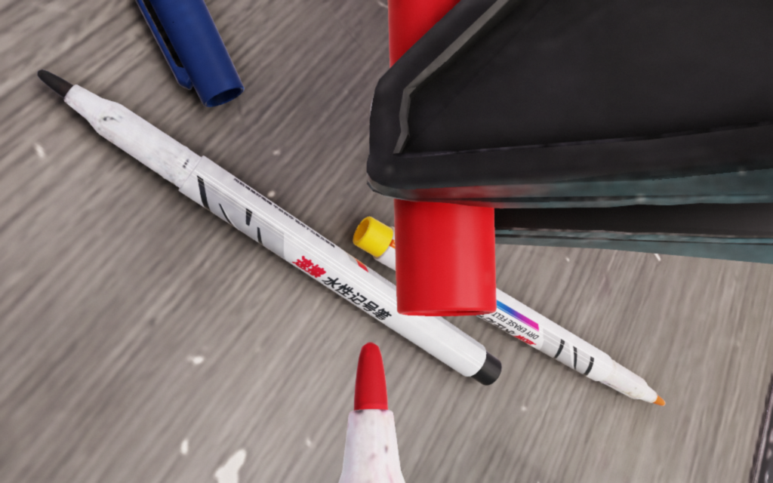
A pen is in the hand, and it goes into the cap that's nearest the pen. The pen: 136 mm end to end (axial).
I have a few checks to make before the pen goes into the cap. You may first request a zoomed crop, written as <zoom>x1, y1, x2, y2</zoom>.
<zoom>210, 73, 620, 483</zoom>
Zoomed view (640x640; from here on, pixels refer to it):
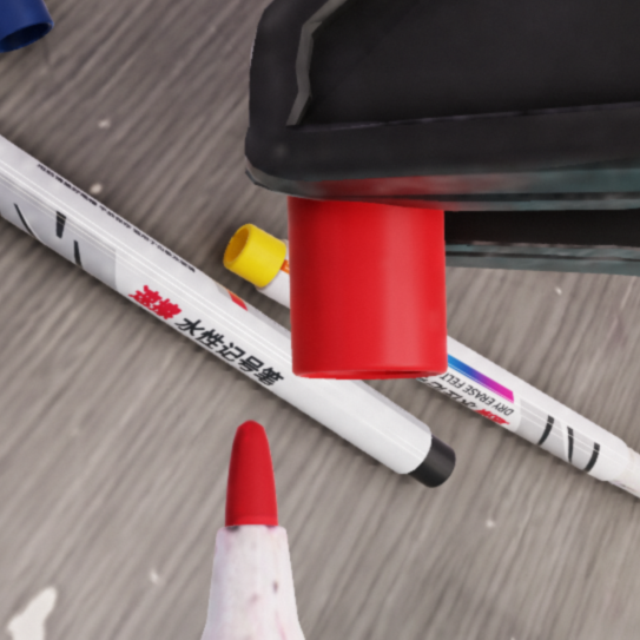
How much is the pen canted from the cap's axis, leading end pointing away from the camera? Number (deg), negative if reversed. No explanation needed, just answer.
+12
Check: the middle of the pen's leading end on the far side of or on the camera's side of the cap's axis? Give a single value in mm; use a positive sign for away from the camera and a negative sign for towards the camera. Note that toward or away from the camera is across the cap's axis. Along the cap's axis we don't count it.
-1.1
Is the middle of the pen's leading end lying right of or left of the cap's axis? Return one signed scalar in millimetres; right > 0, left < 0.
-8.2
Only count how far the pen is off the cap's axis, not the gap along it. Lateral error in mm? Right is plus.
-8.2 mm
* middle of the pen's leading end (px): (250, 421)
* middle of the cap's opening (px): (369, 375)
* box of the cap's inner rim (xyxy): [303, 370, 435, 378]
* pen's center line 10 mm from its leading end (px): (251, 577)
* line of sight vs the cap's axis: 87 degrees
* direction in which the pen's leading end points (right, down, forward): [-0.02, -0.92, 0.40]
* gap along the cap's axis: 3.1 mm
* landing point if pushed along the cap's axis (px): (250, 375)
